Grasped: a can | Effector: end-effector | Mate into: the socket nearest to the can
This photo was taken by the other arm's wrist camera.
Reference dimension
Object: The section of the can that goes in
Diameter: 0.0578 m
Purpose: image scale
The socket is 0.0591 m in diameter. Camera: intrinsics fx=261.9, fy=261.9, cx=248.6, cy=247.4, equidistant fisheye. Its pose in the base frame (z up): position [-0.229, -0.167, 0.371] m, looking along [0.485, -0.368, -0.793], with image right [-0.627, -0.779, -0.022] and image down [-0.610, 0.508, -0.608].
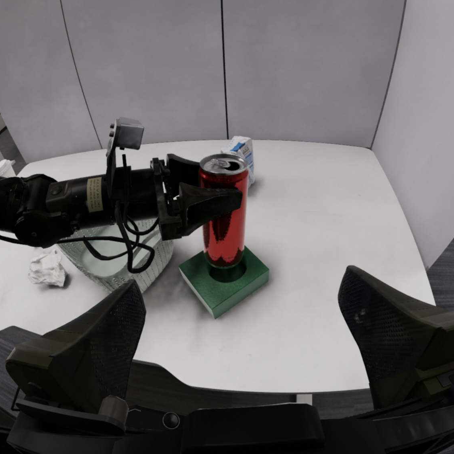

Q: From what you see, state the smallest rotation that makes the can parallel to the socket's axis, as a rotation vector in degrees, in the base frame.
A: [-9, -4, 0]
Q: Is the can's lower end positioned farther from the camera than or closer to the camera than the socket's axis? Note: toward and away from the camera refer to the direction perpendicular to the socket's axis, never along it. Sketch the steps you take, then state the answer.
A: Leading end at (223, 256), socket at (226, 265)
Gap along the axis ≈ 5.9 mm
Pushed straight in, it lands at (224, 258)
Its miss has a component of 7.1 px farther from the camera
Scale that way ≈ 0.56 px/mm
Offset = 7.1 / 0.56 = 12.7 mm
Final answer: farther
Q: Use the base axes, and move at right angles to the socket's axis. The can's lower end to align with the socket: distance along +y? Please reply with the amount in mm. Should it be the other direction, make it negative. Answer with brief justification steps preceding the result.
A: Move right ≈ 2.2 mm, along [-0.47, -0.88, 0.00]
Move farther from the camera ≈ -12.8 mm, along [0.88, -0.47, 0.00]
y: 2.2 × -0.88 + -12.8 × -0.47 = 4.1 mm
Final answer: 4.1
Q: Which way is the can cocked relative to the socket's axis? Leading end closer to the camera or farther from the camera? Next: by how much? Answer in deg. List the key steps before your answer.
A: If it were straight, the can would be seen about 36° from end-on
It's seen about 45° from end-on
Its back end leans 45 - 36 = 9° farther from the camera, so its leading end points closer to the camera
Final answer: closer, 9 degrees
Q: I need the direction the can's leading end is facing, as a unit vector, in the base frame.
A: [-0.08, 0.16, -0.98]
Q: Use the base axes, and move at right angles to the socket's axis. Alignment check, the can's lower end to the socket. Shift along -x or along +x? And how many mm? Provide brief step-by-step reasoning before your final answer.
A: Move right ≈ 2.2 mm, along [-0.47, -0.88, 0.00]
Move farther from the camera ≈ -12.8 mm, along [0.88, -0.47, 0.00]
x: 2.2 × -0.47 + -12.8 × 0.88 = -12.3 mm
Final answer: -x, 12.3 mm
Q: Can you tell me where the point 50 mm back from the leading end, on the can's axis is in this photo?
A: (223, 229)
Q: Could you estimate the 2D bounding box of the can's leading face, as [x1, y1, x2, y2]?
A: [205, 243, 241, 269]
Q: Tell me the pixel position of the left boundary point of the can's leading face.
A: (205, 257)
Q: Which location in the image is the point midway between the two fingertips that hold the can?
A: (231, 185)
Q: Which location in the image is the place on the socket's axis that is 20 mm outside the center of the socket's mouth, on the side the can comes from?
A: (225, 257)
